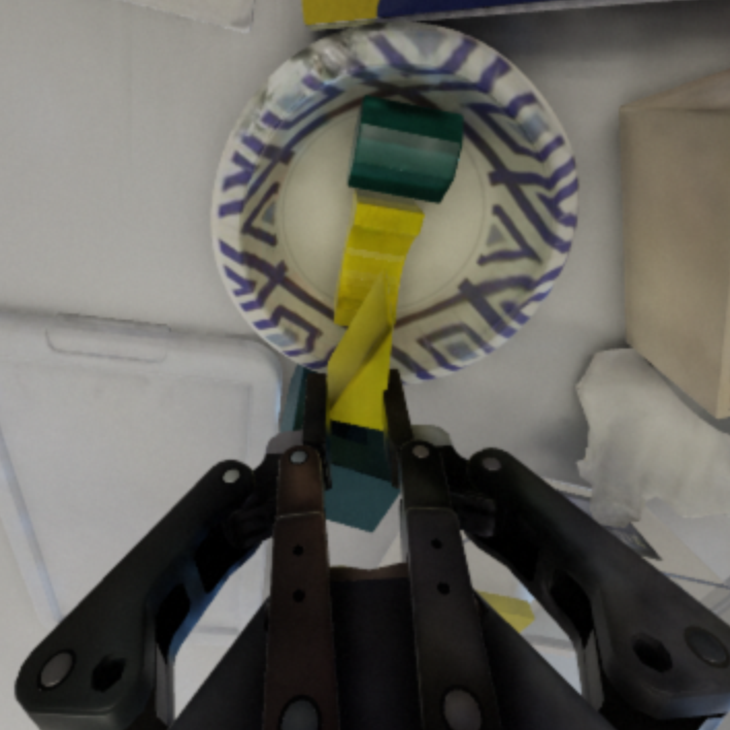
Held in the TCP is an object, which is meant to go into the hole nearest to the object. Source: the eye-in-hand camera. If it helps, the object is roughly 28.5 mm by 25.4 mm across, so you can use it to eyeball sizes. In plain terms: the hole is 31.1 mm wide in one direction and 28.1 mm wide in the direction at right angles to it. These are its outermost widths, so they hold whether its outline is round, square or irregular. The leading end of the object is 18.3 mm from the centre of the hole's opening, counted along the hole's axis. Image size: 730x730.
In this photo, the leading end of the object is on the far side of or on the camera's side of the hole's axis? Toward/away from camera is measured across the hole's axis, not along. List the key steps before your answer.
Leading end at [353, 395], hole at [338, 411]
Gap along the axis ≈ 18.3 mm
Pushed straight in, it lands at [338, 424]
Its miss has a component of 11.7 px towards the camera
Scale that way ≈ 1.43 px/mm
Offset = 11.7 / 1.43 = 8.2 mm
Answer: camera's side
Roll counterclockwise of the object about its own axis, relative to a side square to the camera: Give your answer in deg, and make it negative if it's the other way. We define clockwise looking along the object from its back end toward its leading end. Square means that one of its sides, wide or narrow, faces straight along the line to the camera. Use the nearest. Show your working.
Across its leading end, its midline runs from [326, 388] to [380, 401]
Square to the camera, that would run from [330, 377] to [377, 413]
So it's rolled about 31° counterclockwise
Answer: +31
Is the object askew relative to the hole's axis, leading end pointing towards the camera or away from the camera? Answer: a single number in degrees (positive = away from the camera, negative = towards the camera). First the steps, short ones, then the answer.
If it were straight, the object would be seen about 54° from end-on
It's seen about 40° from end-on
Its back end leans 54 - 40 = 14° towards the camera, so its leading end points away from the camera
Answer: +14
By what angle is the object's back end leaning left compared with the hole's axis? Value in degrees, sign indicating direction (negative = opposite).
-5
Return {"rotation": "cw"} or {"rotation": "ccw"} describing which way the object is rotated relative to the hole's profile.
{"rotation": "ccw"}
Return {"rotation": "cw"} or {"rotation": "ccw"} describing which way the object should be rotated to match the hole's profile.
{"rotation": "cw"}
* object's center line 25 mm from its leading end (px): [378, 361]
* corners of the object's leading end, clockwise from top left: [327, 361], [378, 374], [382, 431], [324, 419]
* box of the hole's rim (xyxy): [307, 381, 367, 446]
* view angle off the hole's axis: 51 degrees
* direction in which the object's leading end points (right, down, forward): [-0.35, 0.68, 0.65]
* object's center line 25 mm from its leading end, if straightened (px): [377, 350]
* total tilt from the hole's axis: 16 degrees
